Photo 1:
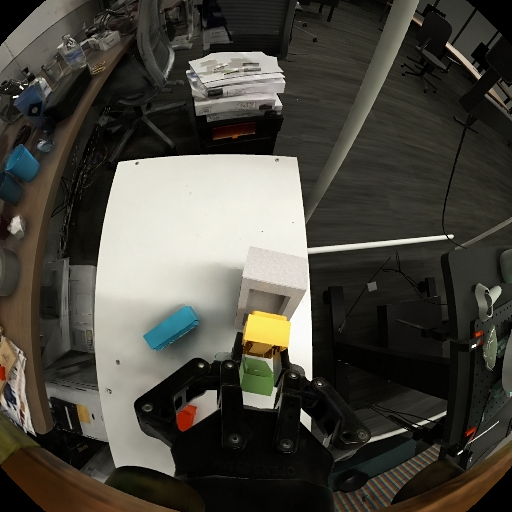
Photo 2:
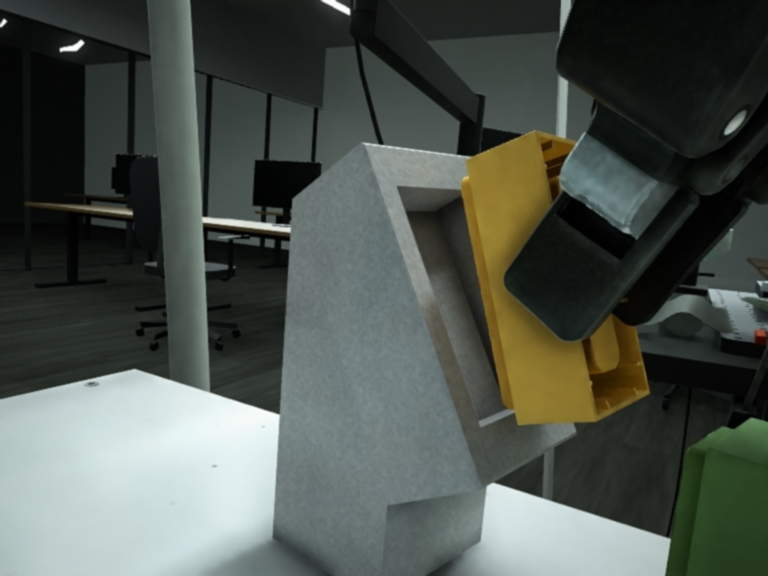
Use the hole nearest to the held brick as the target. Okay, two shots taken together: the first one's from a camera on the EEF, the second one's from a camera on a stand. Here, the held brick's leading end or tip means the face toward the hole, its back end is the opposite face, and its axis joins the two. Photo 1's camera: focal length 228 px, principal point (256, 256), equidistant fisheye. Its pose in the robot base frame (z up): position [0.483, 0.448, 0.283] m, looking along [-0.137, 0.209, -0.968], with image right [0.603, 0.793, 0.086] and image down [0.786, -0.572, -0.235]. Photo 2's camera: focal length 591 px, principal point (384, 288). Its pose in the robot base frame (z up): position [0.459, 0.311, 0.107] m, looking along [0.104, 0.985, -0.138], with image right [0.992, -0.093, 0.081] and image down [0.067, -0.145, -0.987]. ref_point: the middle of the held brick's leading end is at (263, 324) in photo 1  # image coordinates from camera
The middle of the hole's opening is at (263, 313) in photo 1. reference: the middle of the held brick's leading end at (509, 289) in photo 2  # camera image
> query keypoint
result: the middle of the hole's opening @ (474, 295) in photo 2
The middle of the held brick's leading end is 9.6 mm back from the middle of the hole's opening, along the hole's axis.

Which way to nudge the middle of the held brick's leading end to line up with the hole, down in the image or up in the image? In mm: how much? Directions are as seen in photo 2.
Up, 2.2 mm
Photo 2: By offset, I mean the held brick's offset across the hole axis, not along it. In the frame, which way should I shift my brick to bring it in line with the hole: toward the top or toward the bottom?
top
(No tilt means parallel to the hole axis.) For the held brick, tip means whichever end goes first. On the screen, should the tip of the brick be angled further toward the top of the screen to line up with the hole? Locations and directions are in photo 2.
No
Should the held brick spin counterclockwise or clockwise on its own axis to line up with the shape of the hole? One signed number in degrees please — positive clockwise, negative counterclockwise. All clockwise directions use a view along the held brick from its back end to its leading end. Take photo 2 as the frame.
-1
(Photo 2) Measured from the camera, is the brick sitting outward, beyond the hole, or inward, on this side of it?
Outward
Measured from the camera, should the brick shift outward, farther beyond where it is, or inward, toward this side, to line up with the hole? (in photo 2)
Inward
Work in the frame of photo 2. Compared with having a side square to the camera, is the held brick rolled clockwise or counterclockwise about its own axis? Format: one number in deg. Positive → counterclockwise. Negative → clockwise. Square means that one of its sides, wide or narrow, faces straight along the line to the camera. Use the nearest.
-3
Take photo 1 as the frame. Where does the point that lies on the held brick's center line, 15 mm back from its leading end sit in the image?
(261, 340)
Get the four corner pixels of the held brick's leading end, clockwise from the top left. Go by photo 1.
(252, 309), (287, 316), (272, 334), (245, 329)
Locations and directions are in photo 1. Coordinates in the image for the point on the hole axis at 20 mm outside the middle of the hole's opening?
(260, 333)
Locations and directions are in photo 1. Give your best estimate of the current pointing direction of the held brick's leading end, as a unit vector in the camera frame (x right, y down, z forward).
[0.16, -0.81, 0.56]
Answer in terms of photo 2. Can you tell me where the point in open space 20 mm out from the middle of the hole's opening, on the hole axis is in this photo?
(535, 267)
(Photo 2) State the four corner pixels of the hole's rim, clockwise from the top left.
(396, 185), (469, 190), (546, 398), (480, 427)
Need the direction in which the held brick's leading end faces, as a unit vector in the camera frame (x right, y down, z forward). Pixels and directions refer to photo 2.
[-0.71, 0.19, 0.68]
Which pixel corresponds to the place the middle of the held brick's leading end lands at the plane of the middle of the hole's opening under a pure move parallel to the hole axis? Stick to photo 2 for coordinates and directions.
(480, 301)
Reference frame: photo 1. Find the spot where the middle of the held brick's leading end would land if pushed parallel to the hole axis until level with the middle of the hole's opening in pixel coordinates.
(265, 314)
